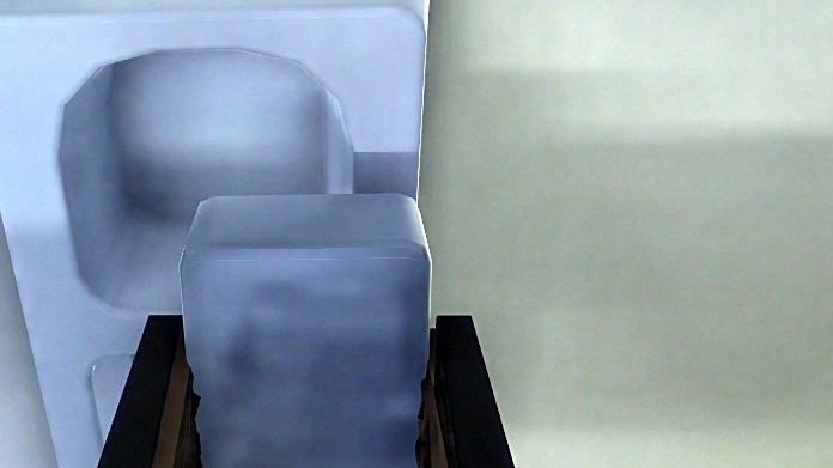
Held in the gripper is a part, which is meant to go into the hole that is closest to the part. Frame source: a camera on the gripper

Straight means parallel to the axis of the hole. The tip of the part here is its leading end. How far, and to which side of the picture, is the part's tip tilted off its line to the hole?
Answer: 2° to the right
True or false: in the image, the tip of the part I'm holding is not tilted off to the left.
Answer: True
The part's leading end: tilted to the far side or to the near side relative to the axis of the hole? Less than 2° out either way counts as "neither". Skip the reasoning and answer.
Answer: Far side
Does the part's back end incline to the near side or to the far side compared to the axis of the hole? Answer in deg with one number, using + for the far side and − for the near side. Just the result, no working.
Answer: -11
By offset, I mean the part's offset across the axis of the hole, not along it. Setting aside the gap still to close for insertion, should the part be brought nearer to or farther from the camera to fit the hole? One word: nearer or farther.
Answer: nearer
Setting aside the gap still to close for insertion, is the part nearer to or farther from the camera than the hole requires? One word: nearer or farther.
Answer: farther
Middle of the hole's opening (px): (209, 207)
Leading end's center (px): (309, 306)
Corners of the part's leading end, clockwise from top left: (195, 192), (418, 188), (413, 411), (211, 411)
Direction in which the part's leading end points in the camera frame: [0.05, -0.39, 0.92]
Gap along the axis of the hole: 9 mm
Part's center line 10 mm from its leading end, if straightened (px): (309, 357)
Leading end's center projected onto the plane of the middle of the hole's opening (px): (308, 266)
